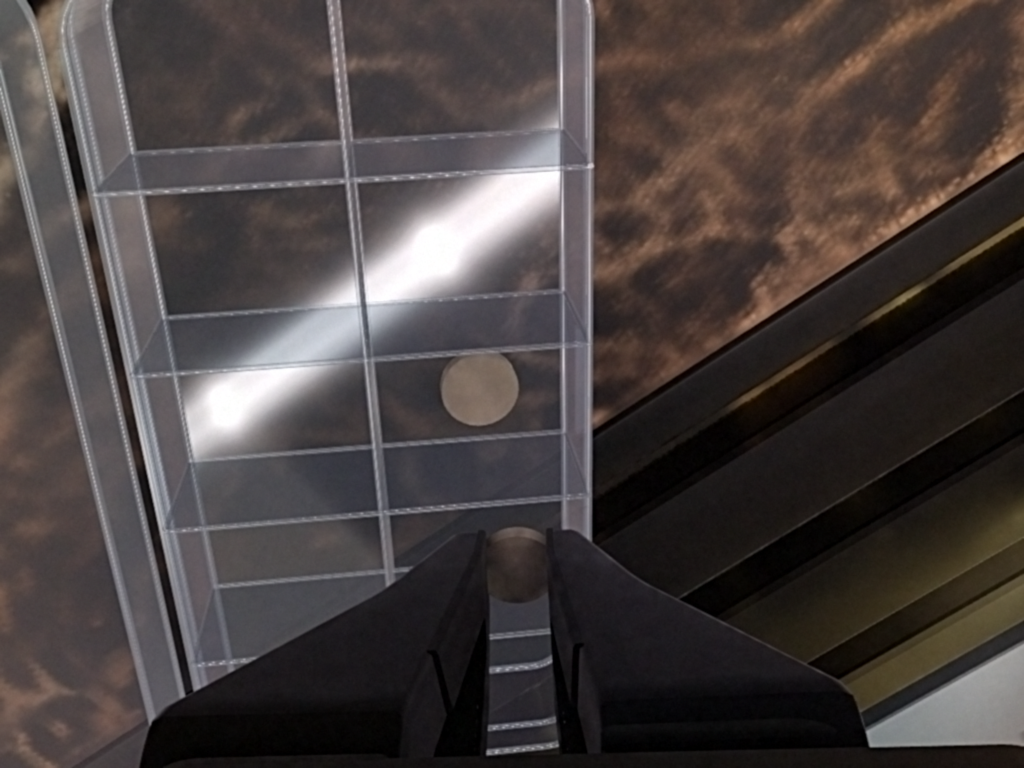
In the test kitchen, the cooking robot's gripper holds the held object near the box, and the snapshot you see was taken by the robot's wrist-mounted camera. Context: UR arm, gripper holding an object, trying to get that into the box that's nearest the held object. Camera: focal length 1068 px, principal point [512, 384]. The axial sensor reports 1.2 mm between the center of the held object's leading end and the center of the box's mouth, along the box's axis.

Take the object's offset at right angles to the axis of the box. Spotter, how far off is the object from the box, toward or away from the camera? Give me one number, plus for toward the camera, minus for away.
+3.0 mm

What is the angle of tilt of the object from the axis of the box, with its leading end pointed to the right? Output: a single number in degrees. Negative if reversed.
6

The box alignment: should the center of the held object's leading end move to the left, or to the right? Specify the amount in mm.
Left, 4.6 mm

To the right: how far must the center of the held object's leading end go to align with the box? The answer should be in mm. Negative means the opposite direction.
-4.6
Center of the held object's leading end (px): [517, 555]
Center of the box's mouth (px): [489, 572]
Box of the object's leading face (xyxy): [477, 522, 556, 588]
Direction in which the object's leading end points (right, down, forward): [-0.01, -0.44, 0.90]
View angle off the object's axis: 35°
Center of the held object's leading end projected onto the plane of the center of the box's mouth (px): [516, 551]
